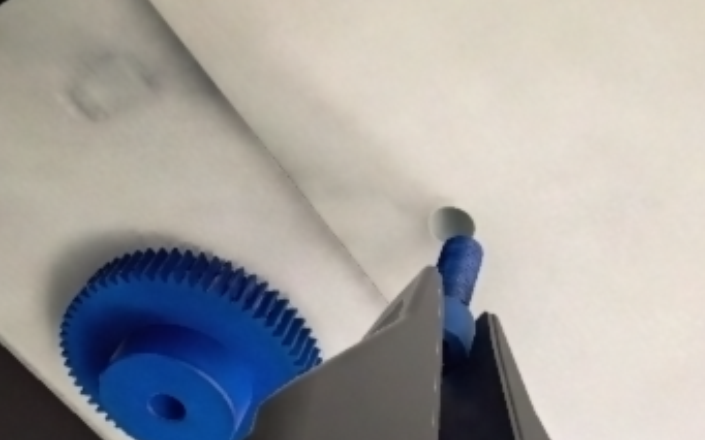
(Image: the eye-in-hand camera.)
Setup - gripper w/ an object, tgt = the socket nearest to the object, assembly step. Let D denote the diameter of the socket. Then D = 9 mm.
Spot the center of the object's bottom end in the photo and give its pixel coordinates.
(462, 251)
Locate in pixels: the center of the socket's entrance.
(451, 226)
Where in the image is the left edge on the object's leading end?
(442, 245)
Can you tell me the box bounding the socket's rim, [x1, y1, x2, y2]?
[429, 207, 474, 245]
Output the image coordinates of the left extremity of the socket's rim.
(429, 219)
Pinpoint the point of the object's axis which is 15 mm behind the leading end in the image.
(446, 302)
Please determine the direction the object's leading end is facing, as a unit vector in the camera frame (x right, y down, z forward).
[0.16, -0.59, 0.79]
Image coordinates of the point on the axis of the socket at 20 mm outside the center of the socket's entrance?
(430, 288)
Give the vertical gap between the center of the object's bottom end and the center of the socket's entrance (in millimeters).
7.4 mm
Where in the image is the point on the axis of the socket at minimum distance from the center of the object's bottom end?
(444, 248)
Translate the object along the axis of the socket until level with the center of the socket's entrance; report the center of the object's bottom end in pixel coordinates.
(469, 230)
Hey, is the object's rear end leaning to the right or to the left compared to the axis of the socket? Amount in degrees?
0 degrees
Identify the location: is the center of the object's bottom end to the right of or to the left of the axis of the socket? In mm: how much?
Right, 3.6 mm
